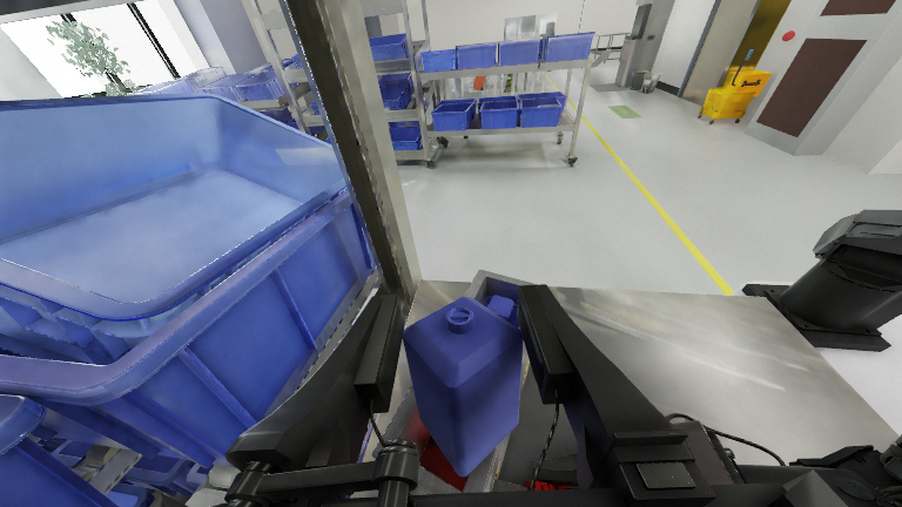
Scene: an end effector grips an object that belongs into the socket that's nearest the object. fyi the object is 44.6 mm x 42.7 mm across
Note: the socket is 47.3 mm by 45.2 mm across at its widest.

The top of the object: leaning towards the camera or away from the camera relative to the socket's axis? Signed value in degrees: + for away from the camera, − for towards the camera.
13
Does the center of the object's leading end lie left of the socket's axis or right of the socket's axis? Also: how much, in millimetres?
14.3 mm right
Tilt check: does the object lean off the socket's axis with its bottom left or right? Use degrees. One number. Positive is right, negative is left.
-3
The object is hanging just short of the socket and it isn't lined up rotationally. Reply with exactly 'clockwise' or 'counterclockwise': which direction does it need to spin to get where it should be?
counterclockwise
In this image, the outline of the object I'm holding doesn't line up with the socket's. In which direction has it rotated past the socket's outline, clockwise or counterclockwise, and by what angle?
Clockwise, 25°.
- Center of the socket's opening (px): (445, 425)
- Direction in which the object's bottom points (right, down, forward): [0.08, 0.89, 0.45]
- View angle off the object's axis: 31 degrees
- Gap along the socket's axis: 9.6 mm
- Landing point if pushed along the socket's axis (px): (468, 424)
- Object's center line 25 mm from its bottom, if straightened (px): (465, 401)
